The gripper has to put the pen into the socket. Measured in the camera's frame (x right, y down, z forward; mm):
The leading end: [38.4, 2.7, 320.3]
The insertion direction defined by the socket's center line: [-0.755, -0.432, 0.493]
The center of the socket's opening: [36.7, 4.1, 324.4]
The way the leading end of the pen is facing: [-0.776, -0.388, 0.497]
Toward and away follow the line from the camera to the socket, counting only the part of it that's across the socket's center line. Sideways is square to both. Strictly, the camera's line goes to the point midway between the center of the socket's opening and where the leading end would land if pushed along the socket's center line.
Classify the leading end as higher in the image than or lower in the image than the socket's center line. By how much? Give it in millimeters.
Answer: Higher, 2 mm
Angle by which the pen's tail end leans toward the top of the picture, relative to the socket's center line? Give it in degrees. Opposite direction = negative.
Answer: 2.8
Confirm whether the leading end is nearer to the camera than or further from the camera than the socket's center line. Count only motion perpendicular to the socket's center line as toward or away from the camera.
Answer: Nearer
